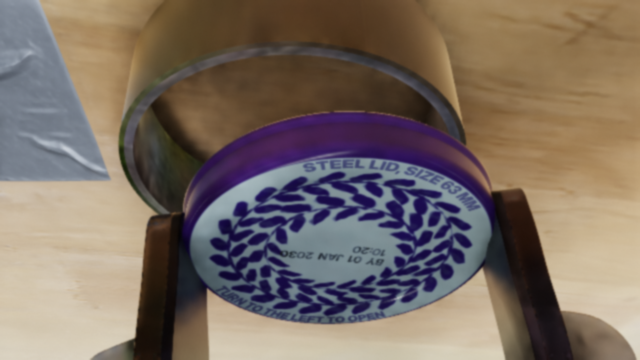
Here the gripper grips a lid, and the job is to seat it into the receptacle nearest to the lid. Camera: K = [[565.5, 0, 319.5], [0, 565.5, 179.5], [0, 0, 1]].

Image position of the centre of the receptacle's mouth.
[295, 172]
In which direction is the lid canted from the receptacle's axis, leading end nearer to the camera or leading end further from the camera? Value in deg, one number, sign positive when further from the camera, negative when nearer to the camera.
4
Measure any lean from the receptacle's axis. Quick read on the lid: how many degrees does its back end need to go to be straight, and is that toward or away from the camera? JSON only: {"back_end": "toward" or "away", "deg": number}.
{"back_end": "away", "deg": 4}
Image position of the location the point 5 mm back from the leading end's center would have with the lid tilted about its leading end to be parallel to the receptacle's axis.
[339, 240]
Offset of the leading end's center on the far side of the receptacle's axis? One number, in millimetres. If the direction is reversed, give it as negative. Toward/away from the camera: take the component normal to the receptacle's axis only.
-6
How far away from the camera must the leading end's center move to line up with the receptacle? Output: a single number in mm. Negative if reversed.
6
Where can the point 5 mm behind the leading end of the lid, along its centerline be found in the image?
[339, 239]
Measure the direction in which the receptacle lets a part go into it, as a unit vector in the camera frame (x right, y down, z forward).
[-0.02, -0.82, 0.58]
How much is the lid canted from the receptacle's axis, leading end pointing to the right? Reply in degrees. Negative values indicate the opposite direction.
-1
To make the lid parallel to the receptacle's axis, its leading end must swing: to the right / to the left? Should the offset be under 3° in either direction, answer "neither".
neither
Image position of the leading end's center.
[338, 220]
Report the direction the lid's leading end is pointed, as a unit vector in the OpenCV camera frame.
[-0.04, -0.77, 0.64]
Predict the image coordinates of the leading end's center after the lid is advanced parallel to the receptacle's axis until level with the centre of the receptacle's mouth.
[335, 157]
